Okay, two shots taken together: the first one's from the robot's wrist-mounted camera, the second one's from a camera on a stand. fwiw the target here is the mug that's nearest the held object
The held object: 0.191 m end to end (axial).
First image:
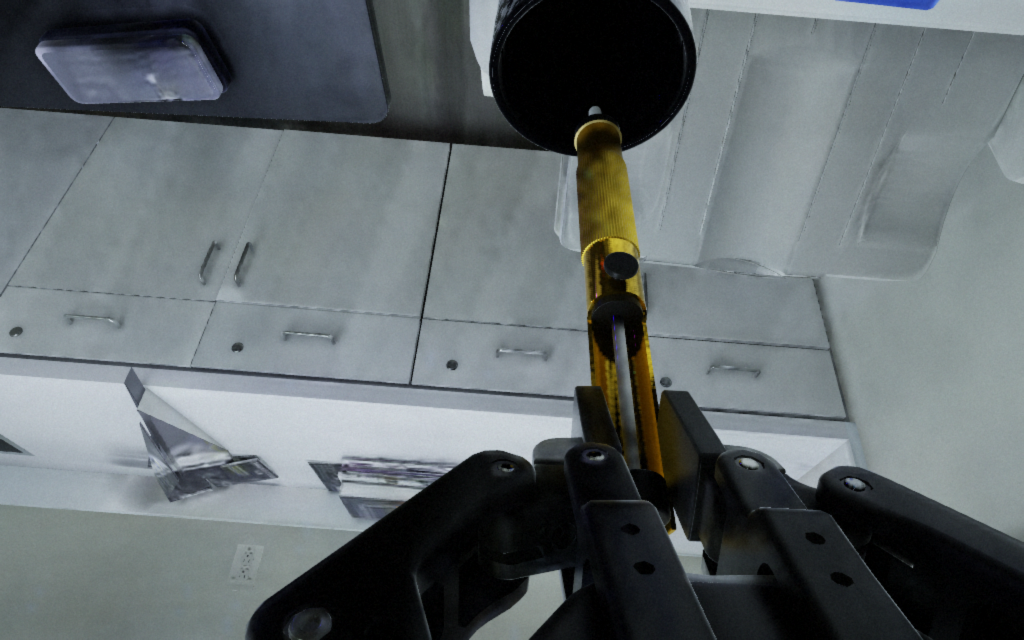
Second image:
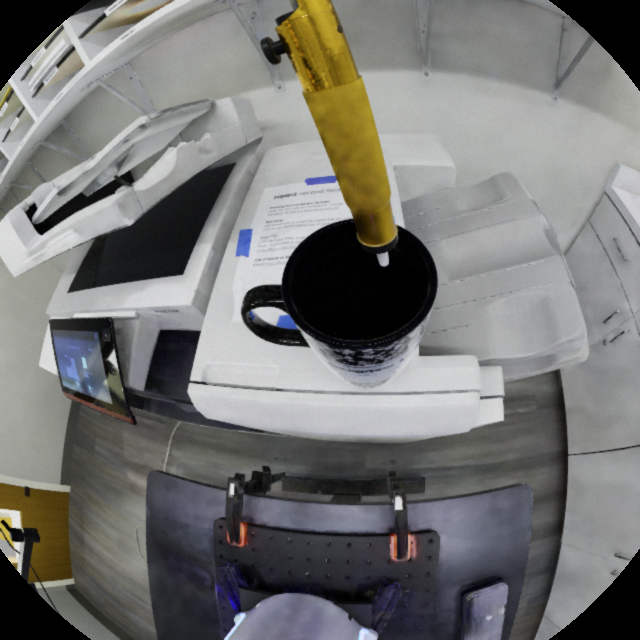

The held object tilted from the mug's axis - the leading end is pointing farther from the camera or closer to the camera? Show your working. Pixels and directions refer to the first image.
Leading end at (594, 111)
50 mm back along its center line: (602, 178)
If it were straight, that would be at (594, 191)
The difference has a component of 12.2 px closer to the camera
At about 1.86 px/mm, that's 12.2 / 1.86 = 6.6 mm
Its tail end leans asin(6.6 / 50) = 8° that way, so its leading end points farther from the camera
Answer: farther
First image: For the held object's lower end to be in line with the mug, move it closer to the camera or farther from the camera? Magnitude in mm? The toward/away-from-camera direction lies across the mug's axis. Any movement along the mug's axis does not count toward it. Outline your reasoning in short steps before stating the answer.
The first image: leading end at (594, 111), mug at (590, 79)
The second image: leading end at (384, 262), mug at (358, 271)
Let g be the gap along the axis, d the offset away from the first image's camera, and s the offset to the right in the first image
s ≈ 2.0 mm
In the first image it looks 13.1 mm out along the axis: 0.58 g + 0.82 d - 0.01 s = 13.1
In the second image it looks 14.8 mm across the axis (right is positive): 1.0 d - 0.04 s = 14.8
Solving: g = 1.6 mm, d = 14.9 mm
Answer: 14.9 mm closer
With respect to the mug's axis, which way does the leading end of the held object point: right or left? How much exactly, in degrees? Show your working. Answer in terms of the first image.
Leading end at (594, 111)
50 mm back along its center line: (602, 178)
If it were straight, that would be at (594, 191)
The difference has a component of 7.2 px right
At about 2.55 px/mm, that's 7.2 / 2.55 = 2.8 mm
Its tail end leans asin(2.8 / 50) = 3° that way, so its leading end points left
Answer: 3° left
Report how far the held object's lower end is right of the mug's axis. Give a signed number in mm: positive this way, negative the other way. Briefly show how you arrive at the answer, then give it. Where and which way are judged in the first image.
Leading end at (594, 111), mug at (590, 79)
Gap along the axis ≈ 1.6 mm
Pushed straight in, it lands at (594, 108)
Its miss has a component of 4.7 px right
Scale that way ≈ 2.31 px/mm
Offset = 4.7 / 2.31 = 2.0 mm
Answer: 2.0
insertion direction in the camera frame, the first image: [0.08, -0.83, 0.55]
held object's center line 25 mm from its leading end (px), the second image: (376, 229)
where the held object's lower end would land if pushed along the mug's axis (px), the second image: (384, 264)
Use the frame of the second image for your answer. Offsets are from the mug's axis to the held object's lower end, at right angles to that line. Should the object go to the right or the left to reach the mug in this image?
The left
